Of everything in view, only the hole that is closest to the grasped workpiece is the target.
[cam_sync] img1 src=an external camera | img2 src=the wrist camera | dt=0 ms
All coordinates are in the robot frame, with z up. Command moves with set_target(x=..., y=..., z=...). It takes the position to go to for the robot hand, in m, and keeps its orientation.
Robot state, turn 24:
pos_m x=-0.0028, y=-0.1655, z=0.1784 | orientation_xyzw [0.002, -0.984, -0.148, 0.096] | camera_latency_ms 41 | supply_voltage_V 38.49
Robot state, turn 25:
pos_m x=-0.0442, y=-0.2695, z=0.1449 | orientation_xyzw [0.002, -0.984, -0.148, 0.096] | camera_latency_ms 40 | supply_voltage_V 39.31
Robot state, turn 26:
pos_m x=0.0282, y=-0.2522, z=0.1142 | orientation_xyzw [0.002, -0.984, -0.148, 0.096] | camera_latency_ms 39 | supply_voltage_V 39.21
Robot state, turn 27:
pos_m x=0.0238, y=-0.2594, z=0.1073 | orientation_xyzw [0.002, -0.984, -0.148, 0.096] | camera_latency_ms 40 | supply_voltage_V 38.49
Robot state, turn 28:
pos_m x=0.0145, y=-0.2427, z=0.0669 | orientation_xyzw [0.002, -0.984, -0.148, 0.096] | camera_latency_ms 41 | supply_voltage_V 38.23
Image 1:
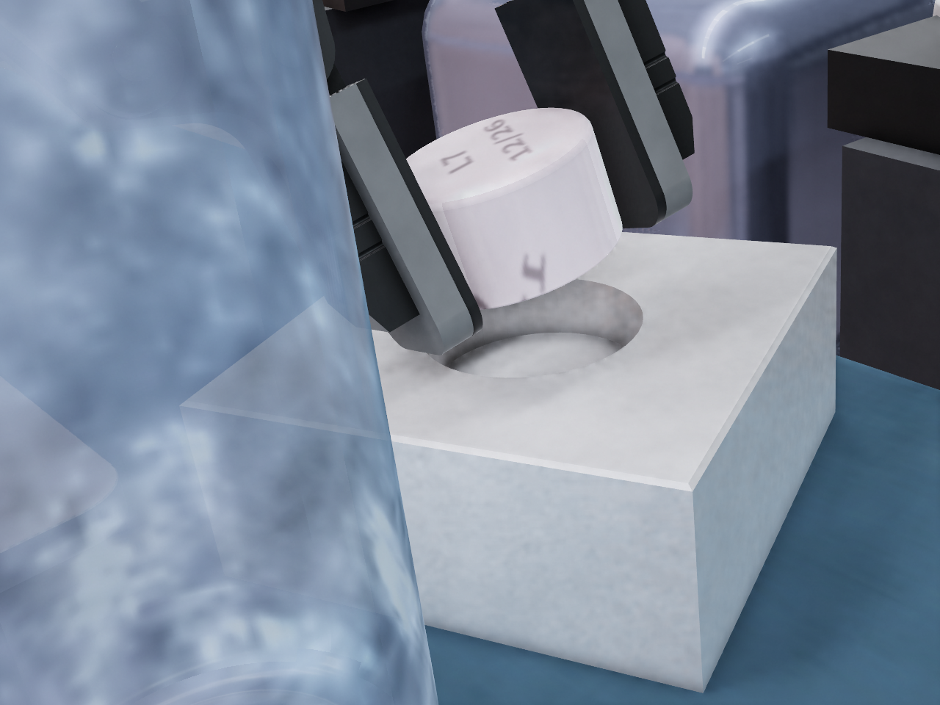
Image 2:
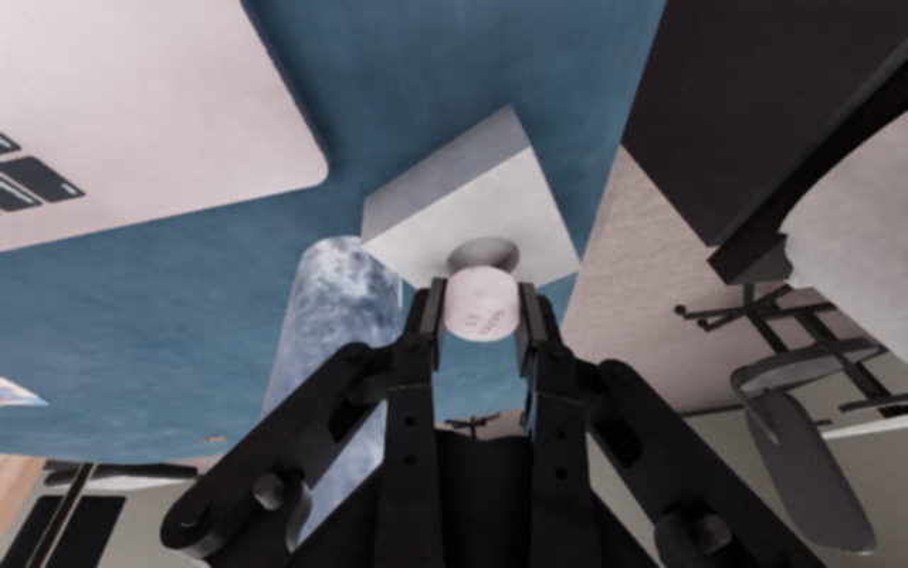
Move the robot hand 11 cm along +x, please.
set_target(x=0.1245, y=-0.2427, z=0.0669)
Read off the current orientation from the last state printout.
[0.002, -0.984, -0.148, 0.096]
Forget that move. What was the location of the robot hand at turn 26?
x=0.0282, y=-0.2522, z=0.1142
